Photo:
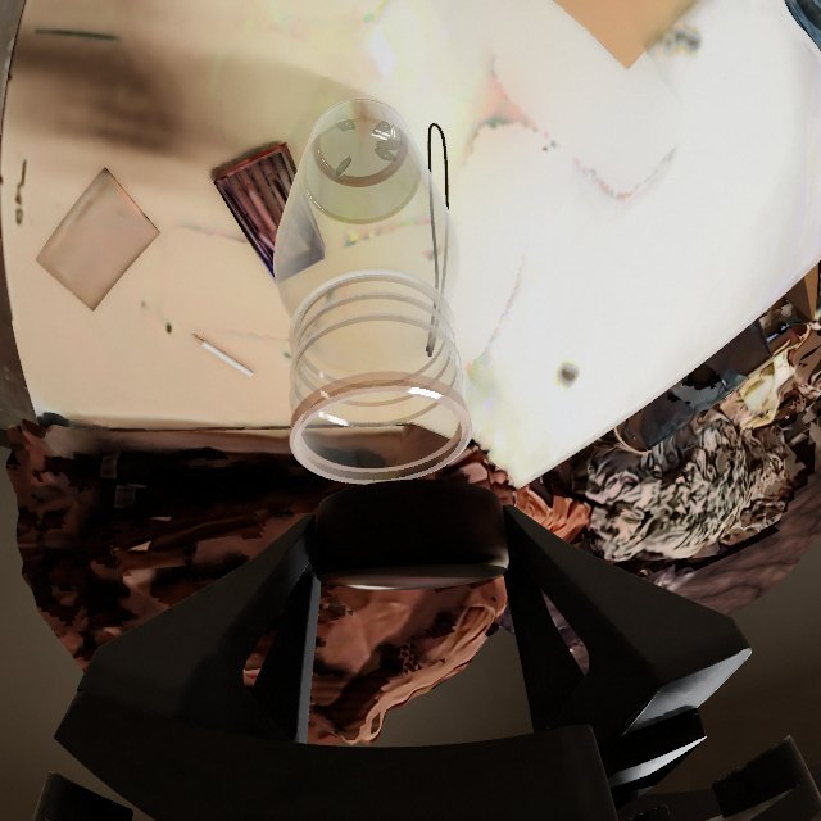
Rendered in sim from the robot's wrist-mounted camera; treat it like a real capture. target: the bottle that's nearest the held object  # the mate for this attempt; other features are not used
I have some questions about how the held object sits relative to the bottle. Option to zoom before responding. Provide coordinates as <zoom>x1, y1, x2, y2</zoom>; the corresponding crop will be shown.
<zoom>230, 230, 610, 610</zoom>
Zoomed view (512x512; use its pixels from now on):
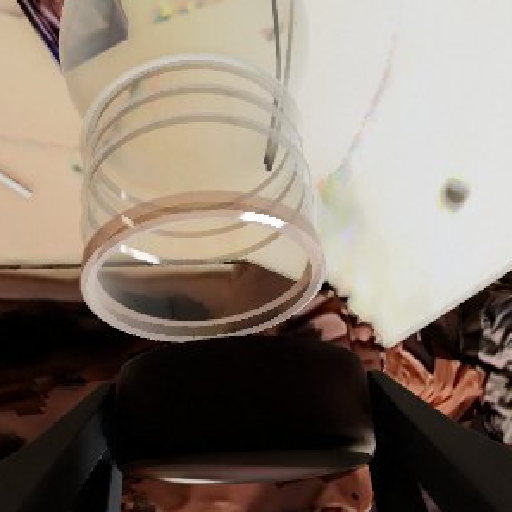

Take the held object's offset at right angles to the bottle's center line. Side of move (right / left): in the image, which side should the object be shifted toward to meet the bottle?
Left

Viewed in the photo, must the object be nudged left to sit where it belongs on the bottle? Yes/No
Yes

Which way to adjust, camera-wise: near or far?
Near.

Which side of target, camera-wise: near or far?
Far.

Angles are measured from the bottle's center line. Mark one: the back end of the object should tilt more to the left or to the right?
right

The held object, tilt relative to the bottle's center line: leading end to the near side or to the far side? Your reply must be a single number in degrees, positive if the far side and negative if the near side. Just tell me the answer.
-4

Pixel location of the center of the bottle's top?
(204, 291)

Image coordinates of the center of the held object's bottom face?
(241, 379)

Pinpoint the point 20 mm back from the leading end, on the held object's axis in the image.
(245, 470)

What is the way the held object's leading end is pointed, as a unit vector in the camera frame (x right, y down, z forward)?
[-0.05, -0.85, 0.52]

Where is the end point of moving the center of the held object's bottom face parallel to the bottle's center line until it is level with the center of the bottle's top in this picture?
(236, 341)

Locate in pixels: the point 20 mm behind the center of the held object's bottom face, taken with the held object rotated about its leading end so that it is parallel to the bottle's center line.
(252, 469)

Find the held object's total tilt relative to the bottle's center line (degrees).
6°
